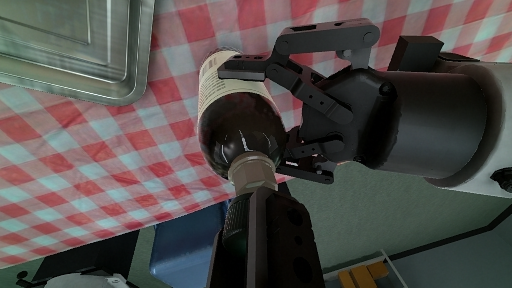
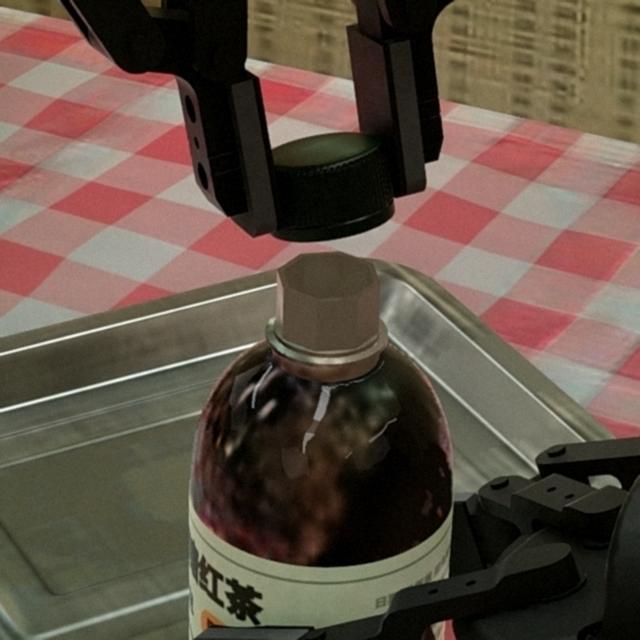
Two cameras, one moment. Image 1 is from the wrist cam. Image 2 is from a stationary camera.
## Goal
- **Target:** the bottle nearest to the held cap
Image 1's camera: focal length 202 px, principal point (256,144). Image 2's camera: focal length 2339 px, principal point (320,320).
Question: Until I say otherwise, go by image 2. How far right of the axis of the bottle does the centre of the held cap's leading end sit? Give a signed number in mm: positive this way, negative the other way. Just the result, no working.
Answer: 0.5
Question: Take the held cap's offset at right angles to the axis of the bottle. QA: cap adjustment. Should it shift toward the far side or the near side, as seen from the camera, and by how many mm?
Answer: Near side, 3.6 mm
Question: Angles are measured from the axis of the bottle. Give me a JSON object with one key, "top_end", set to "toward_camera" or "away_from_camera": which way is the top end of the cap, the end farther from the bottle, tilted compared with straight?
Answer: {"top_end": "away_from_camera"}
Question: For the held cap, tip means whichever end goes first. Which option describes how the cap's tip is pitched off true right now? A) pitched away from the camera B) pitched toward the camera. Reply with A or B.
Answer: B
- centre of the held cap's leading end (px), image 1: (258,211)
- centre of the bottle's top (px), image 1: (257,194)
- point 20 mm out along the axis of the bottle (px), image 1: (265,228)
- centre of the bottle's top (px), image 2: (328,275)
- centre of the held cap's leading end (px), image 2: (332,221)
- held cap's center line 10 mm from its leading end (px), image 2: (325,180)
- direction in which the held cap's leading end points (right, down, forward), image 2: [0.16, 0.93, 0.33]
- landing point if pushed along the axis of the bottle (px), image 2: (330,268)
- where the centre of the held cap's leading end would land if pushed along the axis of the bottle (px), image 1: (253,191)
